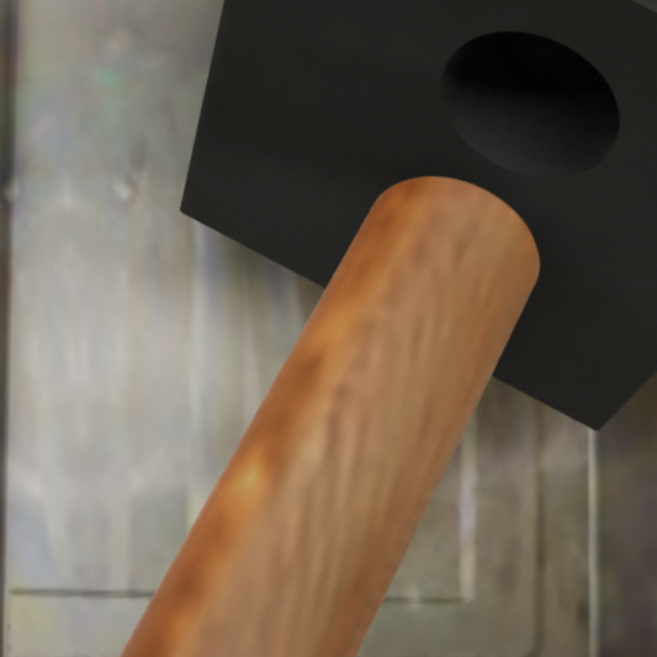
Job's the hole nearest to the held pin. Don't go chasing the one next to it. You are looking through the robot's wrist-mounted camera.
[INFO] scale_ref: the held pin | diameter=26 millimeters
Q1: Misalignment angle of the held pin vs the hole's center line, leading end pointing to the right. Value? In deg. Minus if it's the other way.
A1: -1
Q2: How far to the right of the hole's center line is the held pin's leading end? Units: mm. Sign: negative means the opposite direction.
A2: 0
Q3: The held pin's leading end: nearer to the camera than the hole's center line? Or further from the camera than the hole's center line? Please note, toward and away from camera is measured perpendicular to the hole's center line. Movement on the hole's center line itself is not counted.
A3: Further
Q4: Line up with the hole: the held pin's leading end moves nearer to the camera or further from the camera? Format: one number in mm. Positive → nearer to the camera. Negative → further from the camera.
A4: 6
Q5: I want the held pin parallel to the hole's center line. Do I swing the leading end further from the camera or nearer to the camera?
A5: Nearer
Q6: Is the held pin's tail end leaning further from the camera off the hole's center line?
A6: No
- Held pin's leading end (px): (454, 242)
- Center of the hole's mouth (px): (527, 108)
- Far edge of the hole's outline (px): (497, 164)
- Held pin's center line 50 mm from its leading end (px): (315, 509)
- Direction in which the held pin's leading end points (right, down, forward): [0.45, -0.79, 0.42]
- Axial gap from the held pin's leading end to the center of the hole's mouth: 23 mm
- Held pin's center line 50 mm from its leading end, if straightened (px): (306, 518)
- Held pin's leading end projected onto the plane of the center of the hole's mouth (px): (513, 133)
